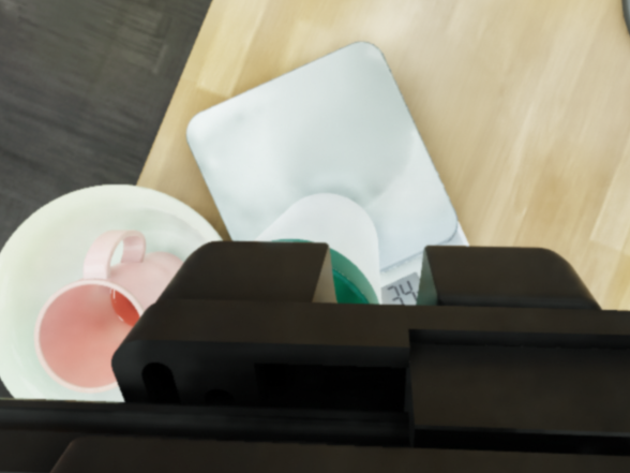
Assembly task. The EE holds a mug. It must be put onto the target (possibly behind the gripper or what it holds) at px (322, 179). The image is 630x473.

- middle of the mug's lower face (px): (326, 242)
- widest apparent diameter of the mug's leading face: 102 px
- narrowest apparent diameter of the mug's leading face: 98 px
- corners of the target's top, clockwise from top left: (176, 122), (373, 32), (466, 235), (270, 326)
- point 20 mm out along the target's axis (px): (318, 183)
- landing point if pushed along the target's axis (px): (329, 235)
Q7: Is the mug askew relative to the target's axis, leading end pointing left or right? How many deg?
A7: 4 degrees right
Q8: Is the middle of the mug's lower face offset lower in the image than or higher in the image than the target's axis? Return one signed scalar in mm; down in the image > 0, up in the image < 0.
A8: 38.4
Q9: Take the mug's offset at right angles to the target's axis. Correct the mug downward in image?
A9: No
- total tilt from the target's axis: 5 degrees
